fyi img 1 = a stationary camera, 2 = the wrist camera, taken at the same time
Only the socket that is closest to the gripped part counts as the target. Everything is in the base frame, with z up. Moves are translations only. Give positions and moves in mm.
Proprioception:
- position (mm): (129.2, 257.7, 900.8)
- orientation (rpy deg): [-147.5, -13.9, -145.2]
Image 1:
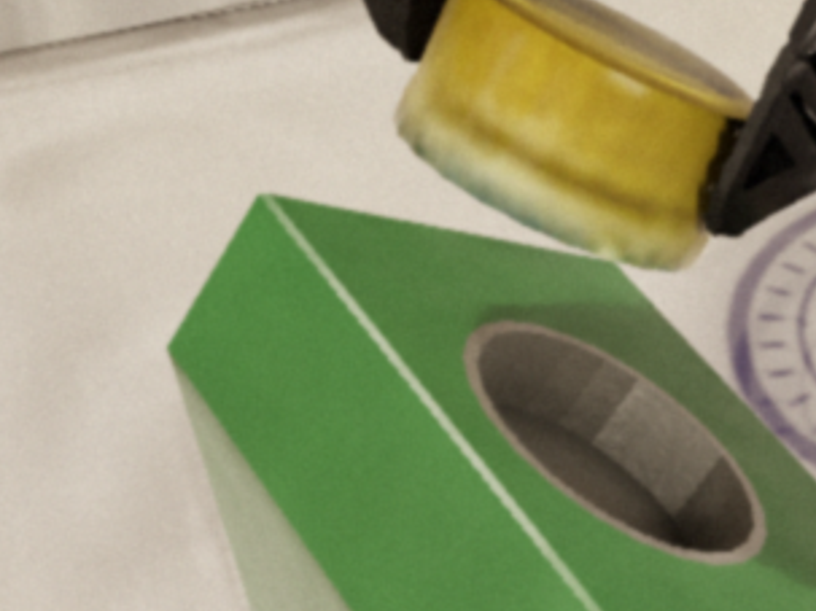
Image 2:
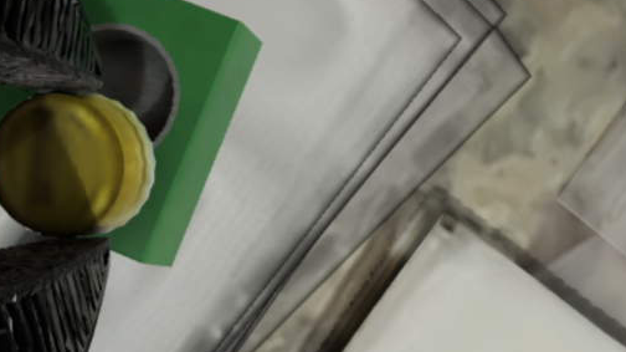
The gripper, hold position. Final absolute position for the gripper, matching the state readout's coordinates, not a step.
(129.2, 257.7, 900.8)
